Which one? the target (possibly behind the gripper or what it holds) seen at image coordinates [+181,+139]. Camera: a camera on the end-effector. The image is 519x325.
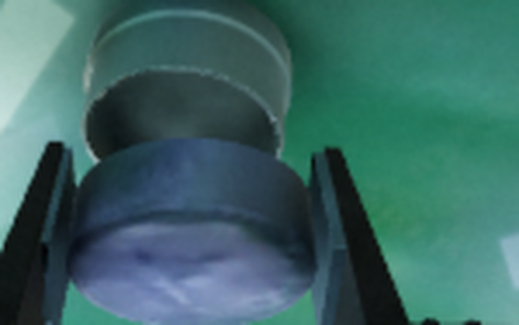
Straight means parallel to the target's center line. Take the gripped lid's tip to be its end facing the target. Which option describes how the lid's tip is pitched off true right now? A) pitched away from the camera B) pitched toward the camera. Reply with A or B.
B
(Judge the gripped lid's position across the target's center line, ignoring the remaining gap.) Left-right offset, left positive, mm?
-4.9 mm
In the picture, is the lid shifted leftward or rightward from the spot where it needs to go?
It's shifted rightward.
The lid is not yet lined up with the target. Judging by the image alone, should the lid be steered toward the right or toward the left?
Toward the left
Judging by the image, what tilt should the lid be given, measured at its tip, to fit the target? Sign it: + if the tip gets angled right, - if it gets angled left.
4°
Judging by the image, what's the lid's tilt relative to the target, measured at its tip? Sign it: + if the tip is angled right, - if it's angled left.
-4°
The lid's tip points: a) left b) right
a
